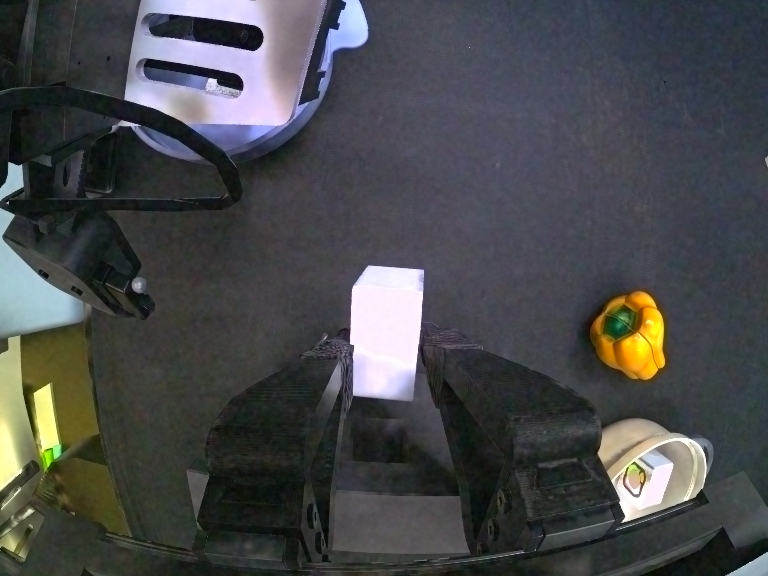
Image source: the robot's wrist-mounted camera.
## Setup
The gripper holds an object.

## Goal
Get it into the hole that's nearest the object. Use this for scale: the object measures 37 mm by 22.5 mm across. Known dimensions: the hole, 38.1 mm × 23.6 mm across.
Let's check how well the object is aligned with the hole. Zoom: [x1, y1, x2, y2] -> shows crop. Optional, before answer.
[190, 190, 520, 520]
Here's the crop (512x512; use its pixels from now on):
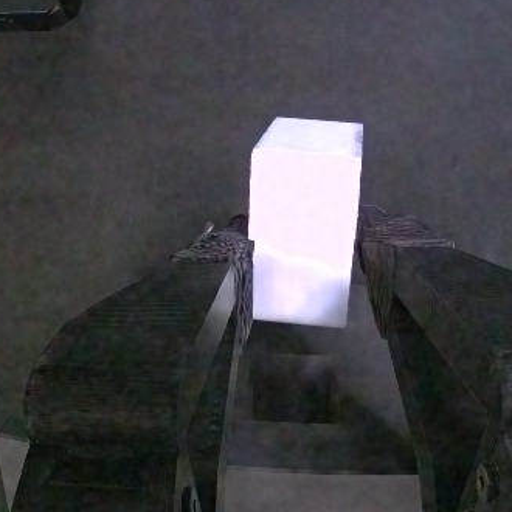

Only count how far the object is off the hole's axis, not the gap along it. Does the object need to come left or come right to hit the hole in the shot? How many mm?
Left, 2 mm

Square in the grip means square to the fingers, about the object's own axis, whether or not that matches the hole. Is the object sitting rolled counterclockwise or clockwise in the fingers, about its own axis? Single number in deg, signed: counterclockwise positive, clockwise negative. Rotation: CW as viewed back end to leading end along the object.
-8

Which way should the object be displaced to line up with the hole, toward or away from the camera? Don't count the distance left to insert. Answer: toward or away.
away

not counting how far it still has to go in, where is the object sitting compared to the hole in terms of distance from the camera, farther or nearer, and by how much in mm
nearer, 2 mm

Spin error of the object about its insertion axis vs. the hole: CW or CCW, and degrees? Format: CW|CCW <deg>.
CW 5

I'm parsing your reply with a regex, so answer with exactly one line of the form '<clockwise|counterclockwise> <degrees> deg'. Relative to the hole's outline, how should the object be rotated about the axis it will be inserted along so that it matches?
counterclockwise 5 deg

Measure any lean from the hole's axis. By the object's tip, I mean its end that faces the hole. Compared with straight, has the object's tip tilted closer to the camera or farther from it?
Farther from the camera.

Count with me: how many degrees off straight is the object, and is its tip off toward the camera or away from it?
8 degrees, away from the camera.

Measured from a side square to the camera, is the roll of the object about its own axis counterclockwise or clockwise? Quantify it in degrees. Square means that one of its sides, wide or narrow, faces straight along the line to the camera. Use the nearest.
clockwise, 4 deg
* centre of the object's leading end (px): (303, 289)
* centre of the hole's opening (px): (292, 384)
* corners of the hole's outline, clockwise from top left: (252, 352), (334, 356), (341, 424), (240, 419)
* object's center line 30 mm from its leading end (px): (311, 172)
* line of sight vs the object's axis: 63 deg
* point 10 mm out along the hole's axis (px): (294, 351)
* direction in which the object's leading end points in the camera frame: [-0.06, 0.97, 0.25]
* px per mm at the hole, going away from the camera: 1.8
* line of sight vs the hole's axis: 62 deg
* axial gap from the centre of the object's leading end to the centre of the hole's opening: 28 mm
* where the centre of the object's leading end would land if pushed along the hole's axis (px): (298, 388)
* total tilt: 8 deg
